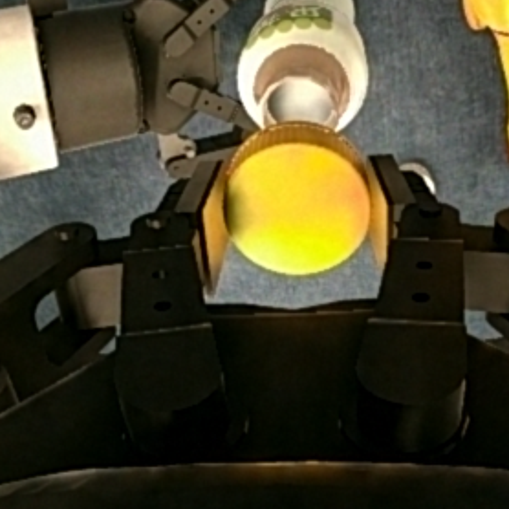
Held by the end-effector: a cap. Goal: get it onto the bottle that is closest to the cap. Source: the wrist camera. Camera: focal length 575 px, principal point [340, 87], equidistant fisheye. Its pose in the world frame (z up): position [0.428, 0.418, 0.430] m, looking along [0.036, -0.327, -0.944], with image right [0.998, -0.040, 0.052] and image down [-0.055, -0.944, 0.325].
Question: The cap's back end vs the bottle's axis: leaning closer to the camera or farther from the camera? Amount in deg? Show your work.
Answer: Leading end at [297, 185]
10 mm back along its center line: [297, 201]
If it were straight, that would be at [296, 203]
The difference has a component of 1.8 px closer to the camera
At about 3.24 px/mm, that's 1.8 / 3.24 = 0.6 mm
Its back end leans asin(0.6 / 10) = 3° that way, so its leading end points farther from the camera
Answer: closer, 3 degrees
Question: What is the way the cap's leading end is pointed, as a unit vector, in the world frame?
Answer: [-0.01, -0.05, -1.00]
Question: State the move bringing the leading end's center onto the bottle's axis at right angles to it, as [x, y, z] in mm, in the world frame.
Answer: [-1.2, -8.6, 0.0]
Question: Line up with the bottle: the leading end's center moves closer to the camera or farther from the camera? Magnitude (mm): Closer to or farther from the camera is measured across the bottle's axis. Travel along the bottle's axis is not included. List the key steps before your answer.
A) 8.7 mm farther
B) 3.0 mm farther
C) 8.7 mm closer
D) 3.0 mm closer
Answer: Leading end at [297, 185], bottle at [299, 114]
Gap along the axis ≈ 75.8 mm
Pushed straight on, it lands at [300, 94]
Its miss has a component of 20.1 px closer to the camera
Scale that way ≈ 2.31 px/mm
Offset = 20.1 / 2.31 = 8.7 mm
Answer: A
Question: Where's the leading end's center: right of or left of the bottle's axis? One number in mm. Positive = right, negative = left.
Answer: 0.3
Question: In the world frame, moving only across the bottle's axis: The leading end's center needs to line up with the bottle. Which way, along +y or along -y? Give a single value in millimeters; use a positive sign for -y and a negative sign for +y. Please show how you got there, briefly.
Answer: Move right ≈ -0.3 mm, along [0.99, -0.10, 0.00]
Move farther from the camera ≈ 8.7 mm, along [-0.10, -0.99, 0.00]
y: -0.3 × -0.1 + 8.7 × -0.99 = -8.6 mm
Answer: 8.6
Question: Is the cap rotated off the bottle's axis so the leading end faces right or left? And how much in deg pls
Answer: 0 degrees
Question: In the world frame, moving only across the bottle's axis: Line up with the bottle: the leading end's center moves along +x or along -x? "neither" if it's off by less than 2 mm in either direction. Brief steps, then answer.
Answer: Move right ≈ -0.3 mm, along [0.99, -0.10, 0.00]
Move farther from the camera ≈ 8.7 mm, along [-0.10, -0.99, 0.00]
x: -0.3 × 0.99 + 8.7 × -0.1 = -1.2 mm
Answer: neither
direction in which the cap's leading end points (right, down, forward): [-0.06, -0.27, 0.96]
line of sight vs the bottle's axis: 22 degrees
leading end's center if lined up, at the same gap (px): [295, 211]
